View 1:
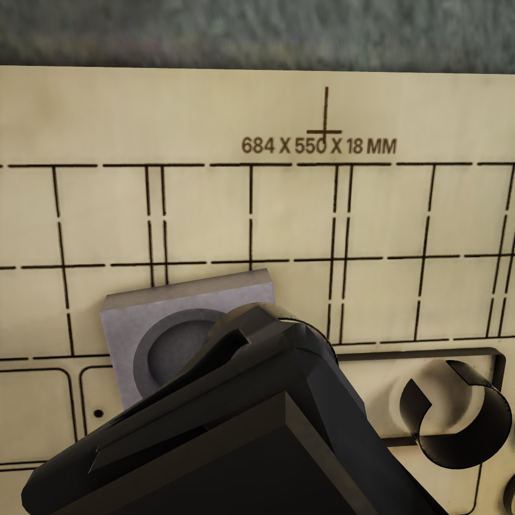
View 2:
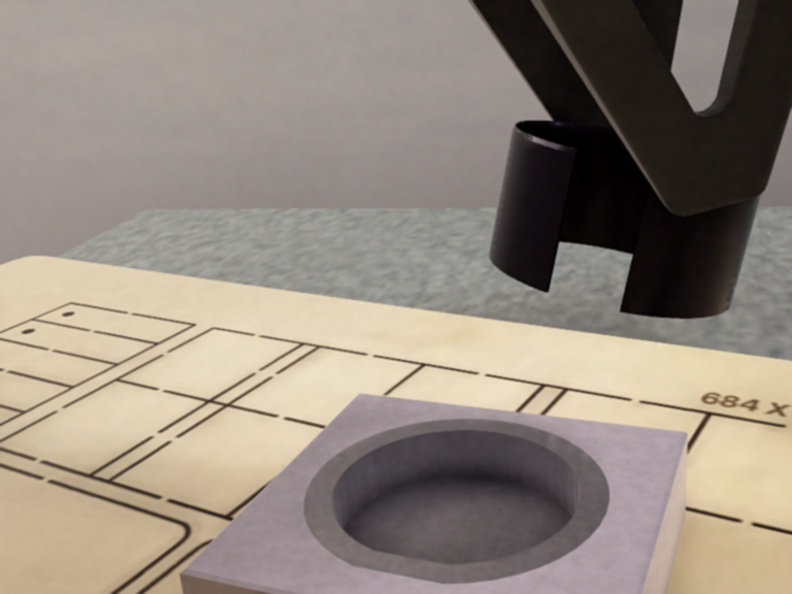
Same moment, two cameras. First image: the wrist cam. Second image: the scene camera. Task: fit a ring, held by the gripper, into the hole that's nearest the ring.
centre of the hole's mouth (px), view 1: (198, 368)
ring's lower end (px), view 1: (257, 360)
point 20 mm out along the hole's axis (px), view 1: (198, 392)
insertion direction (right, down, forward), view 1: [-0.11, -0.28, 0.95]
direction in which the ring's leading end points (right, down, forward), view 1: [-0.29, -0.13, 0.95]
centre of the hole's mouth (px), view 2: (454, 489)
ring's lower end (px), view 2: (607, 275)
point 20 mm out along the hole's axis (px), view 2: (448, 393)
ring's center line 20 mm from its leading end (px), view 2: (632, 166)
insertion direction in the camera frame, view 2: [0.08, 0.94, 0.34]
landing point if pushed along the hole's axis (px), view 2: (607, 457)
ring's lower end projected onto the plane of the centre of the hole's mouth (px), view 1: (247, 319)
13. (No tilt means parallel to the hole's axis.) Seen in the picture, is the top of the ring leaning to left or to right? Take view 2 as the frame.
right
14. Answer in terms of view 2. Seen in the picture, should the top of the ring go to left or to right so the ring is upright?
left
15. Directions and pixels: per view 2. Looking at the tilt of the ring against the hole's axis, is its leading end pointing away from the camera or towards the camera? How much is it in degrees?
towards, 3°
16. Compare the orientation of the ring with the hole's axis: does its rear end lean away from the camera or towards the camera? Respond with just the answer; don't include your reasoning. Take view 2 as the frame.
away
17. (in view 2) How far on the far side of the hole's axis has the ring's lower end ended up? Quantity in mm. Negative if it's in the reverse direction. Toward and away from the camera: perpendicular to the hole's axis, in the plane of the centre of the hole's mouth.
11.1
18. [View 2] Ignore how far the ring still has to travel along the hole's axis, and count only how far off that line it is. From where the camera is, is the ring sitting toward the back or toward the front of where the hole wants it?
back
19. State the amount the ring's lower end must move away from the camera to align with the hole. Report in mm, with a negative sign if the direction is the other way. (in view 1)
20.4
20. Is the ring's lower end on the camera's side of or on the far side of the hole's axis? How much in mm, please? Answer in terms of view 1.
camera's side, 20.4 mm
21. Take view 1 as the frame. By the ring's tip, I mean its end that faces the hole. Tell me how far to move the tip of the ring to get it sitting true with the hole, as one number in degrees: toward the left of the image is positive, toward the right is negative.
-11°
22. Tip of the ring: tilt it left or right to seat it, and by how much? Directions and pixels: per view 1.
Right by 11°
